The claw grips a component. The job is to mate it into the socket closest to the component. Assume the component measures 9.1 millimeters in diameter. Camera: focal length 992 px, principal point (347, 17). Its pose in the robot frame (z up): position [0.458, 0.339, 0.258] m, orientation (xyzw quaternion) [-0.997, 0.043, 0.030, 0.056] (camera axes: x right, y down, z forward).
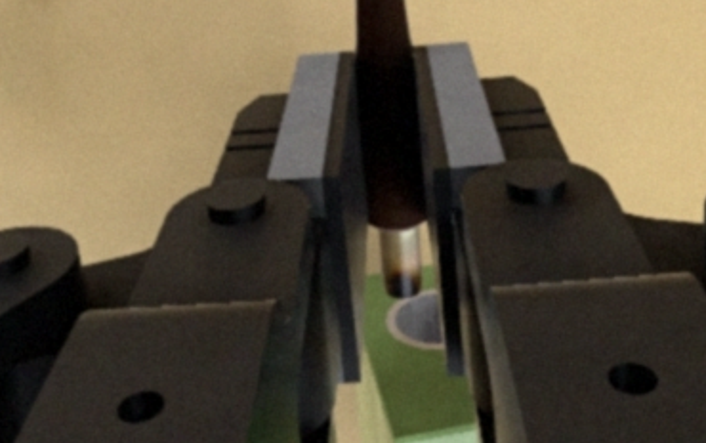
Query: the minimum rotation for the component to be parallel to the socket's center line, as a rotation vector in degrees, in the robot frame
[0, 0, 0]

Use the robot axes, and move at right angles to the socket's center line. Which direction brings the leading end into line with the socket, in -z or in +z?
-z

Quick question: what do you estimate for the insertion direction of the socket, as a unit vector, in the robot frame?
[-0.01, -0.91, -0.41]

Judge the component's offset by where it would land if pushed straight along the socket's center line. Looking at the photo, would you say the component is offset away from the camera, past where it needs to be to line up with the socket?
No

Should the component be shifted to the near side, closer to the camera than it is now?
No

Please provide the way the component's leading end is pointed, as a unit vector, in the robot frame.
[-0.01, -0.91, -0.40]

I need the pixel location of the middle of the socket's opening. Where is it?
(436, 317)

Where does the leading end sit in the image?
(403, 288)

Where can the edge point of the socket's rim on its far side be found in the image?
(433, 294)

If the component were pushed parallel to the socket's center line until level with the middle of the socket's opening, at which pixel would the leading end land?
(406, 328)

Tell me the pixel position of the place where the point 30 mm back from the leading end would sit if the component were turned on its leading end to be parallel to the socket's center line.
(385, 78)
